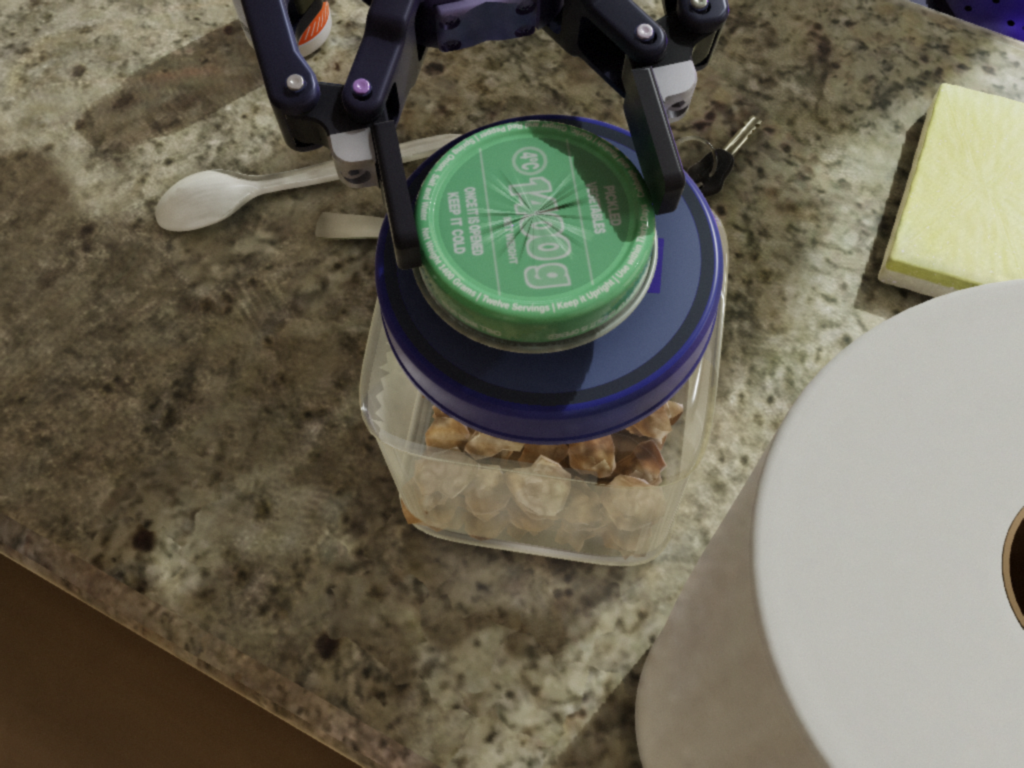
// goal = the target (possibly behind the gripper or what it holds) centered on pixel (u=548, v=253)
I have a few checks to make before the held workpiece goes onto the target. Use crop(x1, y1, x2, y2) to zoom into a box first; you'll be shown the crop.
crop(340, 10, 940, 610)
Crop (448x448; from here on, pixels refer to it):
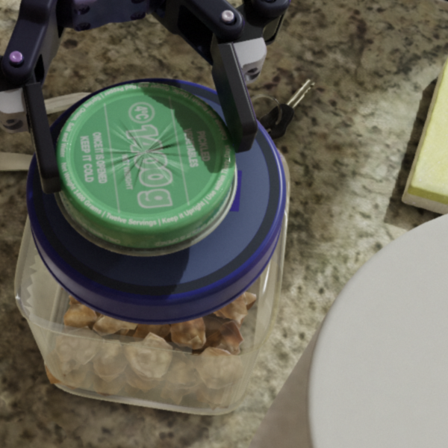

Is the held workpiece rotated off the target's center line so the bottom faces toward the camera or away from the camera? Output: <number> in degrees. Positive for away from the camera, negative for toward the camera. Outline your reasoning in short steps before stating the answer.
If it were straight, the held workpiece would be seen about 31° from end-on
It's seen about 33° from end-on
Its upper end leans 33 - 31 = 2° away from the camera, so its bottom points toward the camera
Answer: -2

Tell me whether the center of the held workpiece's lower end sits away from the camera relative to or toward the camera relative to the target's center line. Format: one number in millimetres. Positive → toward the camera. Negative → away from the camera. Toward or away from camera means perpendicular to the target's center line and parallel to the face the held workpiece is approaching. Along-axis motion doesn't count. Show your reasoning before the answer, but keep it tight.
Bottom at (144, 175), target at (155, 181)
Gap along the axis ≈ 22.9 mm
Pushed straight on, it lands at (145, 202)
Its miss has a component of 21.1 px toward the camera
Scale that way ≈ 2.01 px/mm
Offset = 21.1 / 2.01 = 10.5 mm
Answer: 10.5

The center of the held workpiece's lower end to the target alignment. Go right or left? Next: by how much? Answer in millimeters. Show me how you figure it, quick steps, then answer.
Bottom at (144, 175), target at (155, 181)
Gap along the axis ≈ 22.9 mm
Pushed straight on, it lands at (145, 202)
Its miss has a component of 10.3 px left
Scale that way ≈ 2.31 px/mm
Offset = 10.3 / 2.31 = 4.5 mm
Answer: right, 4.5 mm

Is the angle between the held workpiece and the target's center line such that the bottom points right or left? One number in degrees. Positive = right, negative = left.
-1

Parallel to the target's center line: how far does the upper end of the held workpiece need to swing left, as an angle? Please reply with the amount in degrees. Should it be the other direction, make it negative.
1
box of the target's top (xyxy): [26, 76, 285, 301]
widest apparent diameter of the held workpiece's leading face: 185 px
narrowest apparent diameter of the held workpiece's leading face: 156 px
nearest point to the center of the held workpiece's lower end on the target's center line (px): (155, 152)
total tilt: 2°
